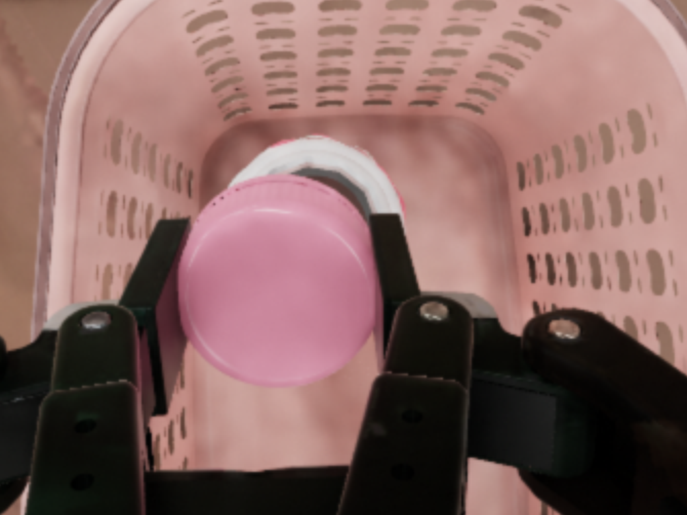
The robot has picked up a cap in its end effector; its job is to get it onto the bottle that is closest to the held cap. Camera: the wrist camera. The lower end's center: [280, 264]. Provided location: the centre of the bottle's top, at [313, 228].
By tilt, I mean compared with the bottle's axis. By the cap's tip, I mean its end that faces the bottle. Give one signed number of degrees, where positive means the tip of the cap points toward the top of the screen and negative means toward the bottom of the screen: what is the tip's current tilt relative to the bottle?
23
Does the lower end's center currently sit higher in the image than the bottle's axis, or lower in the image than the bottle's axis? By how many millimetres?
lower, 8 mm
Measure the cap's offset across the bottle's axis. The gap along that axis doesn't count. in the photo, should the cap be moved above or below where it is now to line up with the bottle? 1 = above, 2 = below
1
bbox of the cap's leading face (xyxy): [185, 174, 376, 349]
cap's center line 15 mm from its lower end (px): [277, 299]
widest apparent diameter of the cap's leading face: 191 px
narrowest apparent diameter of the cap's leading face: 174 px
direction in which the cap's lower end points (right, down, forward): [0.00, -0.27, 0.96]
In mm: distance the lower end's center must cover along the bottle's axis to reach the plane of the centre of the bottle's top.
Hard to tell when looking along the axis: about 5 to 24 mm. A side view would help.
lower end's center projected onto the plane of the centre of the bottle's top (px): [284, 262]
